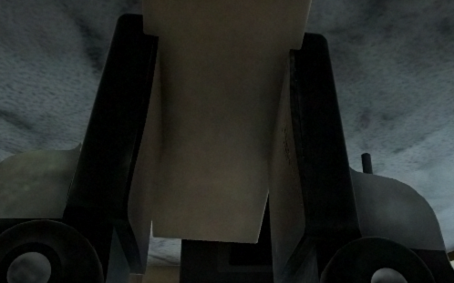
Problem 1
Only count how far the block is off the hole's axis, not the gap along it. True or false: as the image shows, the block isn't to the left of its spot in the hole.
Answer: False
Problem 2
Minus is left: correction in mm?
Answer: 18.2 mm
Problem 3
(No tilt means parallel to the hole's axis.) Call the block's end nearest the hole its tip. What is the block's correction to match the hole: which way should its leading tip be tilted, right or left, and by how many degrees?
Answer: Right, 6.1 degrees
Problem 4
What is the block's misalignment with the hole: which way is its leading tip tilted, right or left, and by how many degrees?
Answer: Left, 6.1 degrees
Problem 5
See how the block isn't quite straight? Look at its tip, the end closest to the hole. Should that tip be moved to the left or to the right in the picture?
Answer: Right
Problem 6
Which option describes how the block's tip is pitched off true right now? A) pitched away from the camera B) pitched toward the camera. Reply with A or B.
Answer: B
